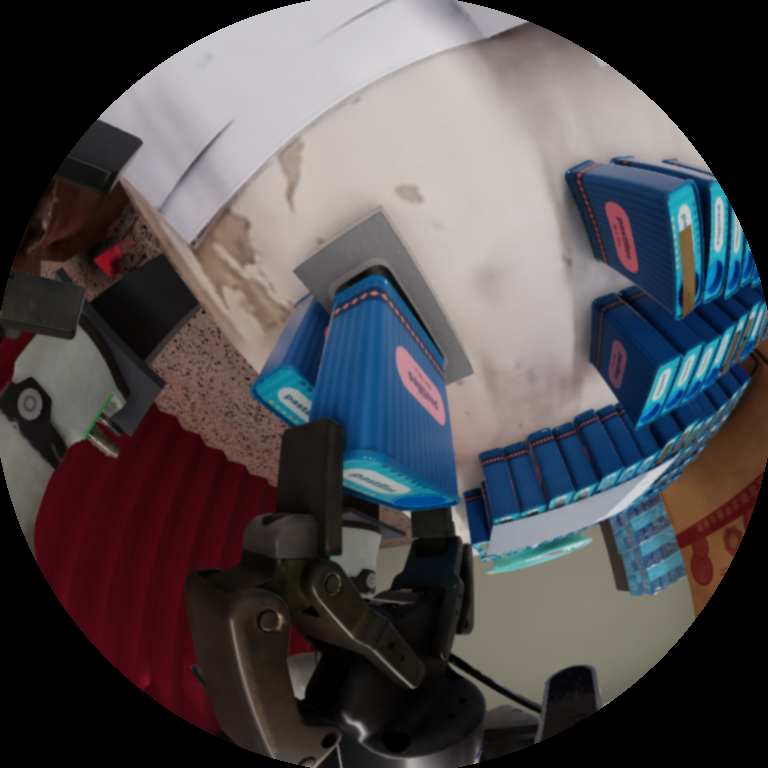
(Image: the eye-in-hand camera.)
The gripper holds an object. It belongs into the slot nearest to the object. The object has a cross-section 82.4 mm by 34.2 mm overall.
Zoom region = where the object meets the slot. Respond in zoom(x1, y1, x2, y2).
zoom(200, 200, 620, 620)
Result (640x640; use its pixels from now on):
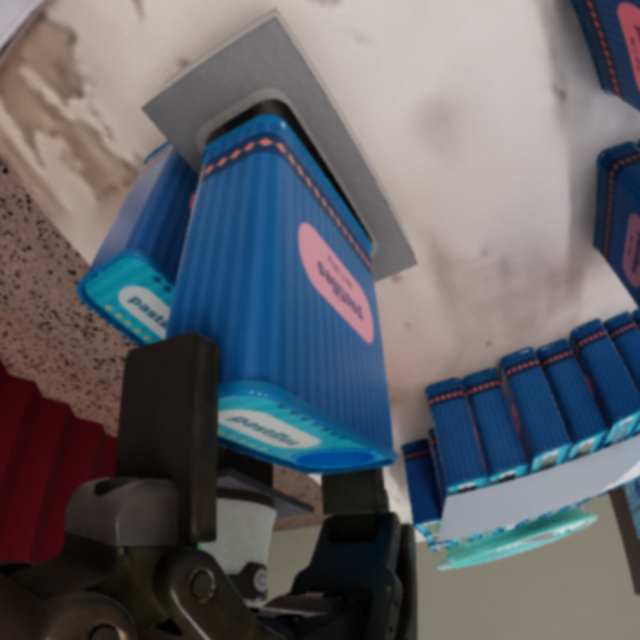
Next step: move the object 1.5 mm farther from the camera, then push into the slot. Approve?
No. Swing the object's tail end 10 degrees closer to the camera, pivoting on its leading end. Then make that move, and slide it straight in.
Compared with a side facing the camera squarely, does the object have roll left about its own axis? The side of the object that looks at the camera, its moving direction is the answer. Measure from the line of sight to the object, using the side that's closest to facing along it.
Yes
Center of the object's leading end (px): x=295, y=204
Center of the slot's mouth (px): x=295, y=198
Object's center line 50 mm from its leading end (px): x=296, y=313
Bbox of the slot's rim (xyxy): [205, 99, 370, 274]
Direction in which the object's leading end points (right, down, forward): [0.02, -0.80, 0.60]
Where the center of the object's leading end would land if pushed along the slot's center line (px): x=295, y=195
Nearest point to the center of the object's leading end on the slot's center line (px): x=296, y=208
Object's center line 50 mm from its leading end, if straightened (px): x=300, y=295
